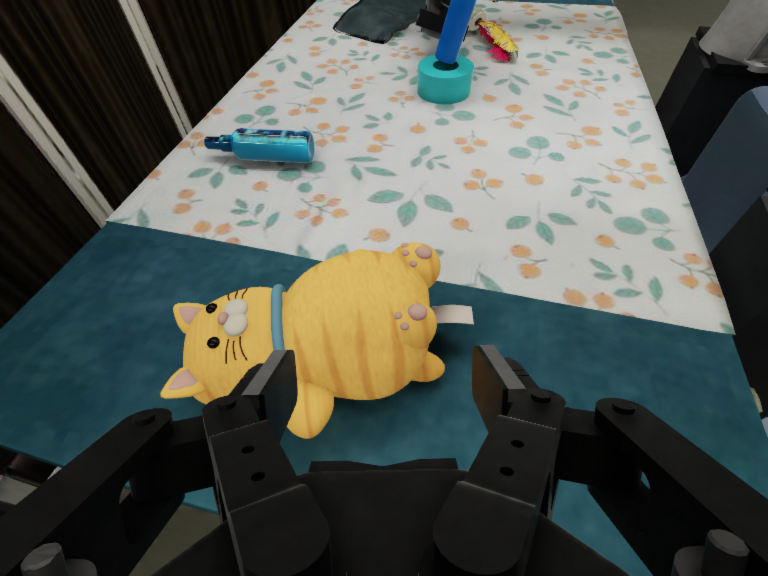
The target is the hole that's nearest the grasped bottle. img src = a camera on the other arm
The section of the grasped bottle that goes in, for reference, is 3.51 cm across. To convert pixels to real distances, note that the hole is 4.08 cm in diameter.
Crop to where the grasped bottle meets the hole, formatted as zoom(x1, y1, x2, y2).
zoom(380, 0, 490, 110)
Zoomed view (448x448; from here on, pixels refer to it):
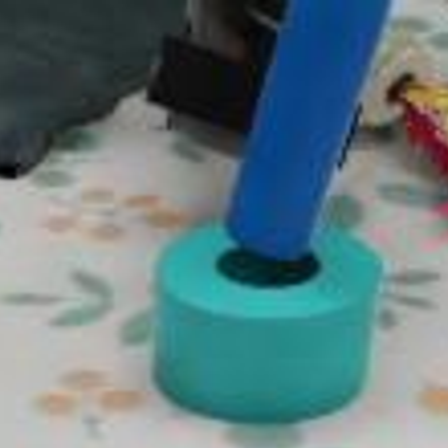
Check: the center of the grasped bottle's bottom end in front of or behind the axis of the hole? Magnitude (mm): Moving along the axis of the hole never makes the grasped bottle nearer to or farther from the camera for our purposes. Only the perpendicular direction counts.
Unclear from this view: probably between 4.0 mm in front and 12.0 mm behind. I'd look again from closer, or from another side.
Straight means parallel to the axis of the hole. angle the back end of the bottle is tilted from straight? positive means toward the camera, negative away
-6.8°
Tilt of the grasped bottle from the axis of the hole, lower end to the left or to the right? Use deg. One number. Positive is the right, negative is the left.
-14.4
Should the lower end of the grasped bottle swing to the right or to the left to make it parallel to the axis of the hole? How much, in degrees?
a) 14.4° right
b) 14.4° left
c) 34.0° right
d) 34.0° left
a
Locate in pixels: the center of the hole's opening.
(268, 265)
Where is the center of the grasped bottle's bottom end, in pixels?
(263, 243)
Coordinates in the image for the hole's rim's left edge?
(215, 263)
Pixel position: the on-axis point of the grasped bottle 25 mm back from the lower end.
(286, 172)
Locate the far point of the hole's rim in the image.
(270, 242)
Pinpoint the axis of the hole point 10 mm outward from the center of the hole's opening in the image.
(270, 237)
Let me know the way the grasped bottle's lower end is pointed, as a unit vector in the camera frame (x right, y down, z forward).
[-0.23, 0.67, 0.71]
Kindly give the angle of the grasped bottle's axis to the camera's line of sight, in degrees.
75.5°
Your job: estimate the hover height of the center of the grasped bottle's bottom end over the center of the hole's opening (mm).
7.1 mm
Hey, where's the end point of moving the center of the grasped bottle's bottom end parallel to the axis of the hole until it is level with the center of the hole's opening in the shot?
(262, 262)
